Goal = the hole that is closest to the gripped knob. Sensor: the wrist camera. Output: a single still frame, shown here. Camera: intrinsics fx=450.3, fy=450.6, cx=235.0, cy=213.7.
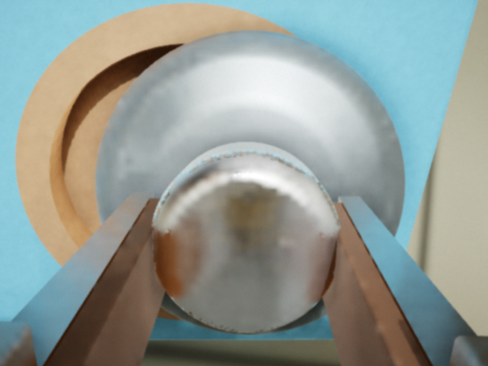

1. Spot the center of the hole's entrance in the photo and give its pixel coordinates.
(196, 192)
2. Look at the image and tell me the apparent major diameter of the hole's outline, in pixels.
288
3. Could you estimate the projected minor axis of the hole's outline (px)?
256
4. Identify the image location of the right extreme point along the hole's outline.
(336, 186)
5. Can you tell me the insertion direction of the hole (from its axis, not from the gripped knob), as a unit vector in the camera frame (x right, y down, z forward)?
[-0.05, -0.51, 0.86]
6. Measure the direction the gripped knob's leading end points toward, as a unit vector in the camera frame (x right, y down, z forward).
[0.04, -0.26, 0.97]
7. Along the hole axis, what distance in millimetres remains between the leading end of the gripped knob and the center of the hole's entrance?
9 mm
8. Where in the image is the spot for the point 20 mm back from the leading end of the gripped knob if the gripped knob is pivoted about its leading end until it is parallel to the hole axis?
(255, 243)
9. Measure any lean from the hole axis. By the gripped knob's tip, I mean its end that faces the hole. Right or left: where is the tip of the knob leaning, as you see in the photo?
right
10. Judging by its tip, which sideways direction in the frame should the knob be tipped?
Left
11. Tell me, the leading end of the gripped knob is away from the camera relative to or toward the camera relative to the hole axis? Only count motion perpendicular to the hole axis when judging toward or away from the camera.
Toward
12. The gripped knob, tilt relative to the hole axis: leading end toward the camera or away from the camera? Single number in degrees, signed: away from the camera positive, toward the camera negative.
16
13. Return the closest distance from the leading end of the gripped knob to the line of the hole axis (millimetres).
13
